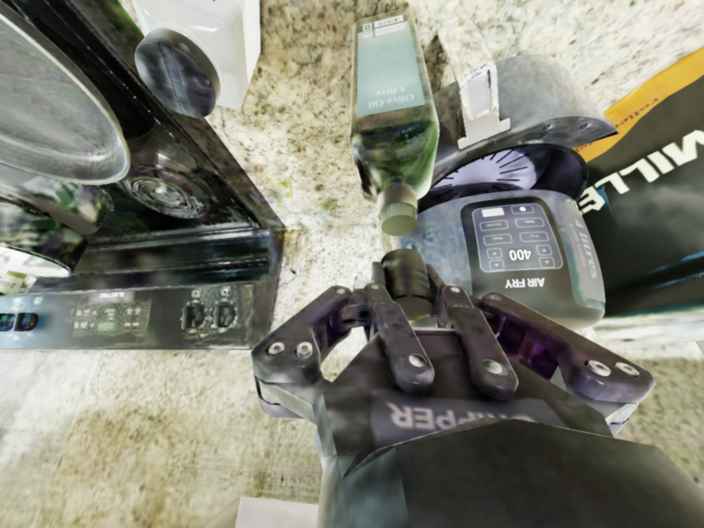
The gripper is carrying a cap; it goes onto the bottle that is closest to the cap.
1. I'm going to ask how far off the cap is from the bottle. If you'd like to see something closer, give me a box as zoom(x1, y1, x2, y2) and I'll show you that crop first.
zoom(300, 190, 490, 380)
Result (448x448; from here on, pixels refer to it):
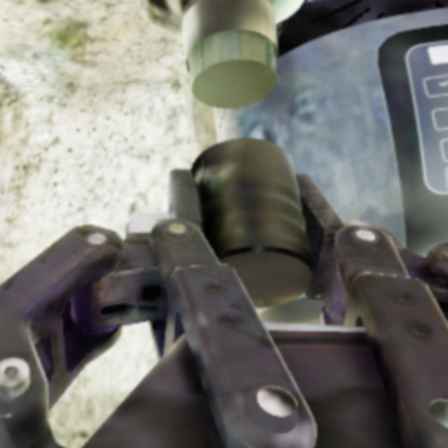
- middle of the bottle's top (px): [233, 85]
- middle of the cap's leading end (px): [240, 173]
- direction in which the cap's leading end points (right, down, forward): [0.05, -0.75, 0.66]
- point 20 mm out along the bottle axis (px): [238, 138]
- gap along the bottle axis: 32 mm
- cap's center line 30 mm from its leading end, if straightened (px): [249, 270]
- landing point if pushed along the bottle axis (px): [233, 86]
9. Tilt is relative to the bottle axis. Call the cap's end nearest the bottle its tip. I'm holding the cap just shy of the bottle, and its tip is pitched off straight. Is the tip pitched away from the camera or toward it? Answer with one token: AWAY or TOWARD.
AWAY
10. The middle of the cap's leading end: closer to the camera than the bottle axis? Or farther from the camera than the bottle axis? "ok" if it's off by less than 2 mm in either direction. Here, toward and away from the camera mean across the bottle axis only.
ok
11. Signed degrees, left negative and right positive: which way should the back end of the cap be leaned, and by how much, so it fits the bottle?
-2°
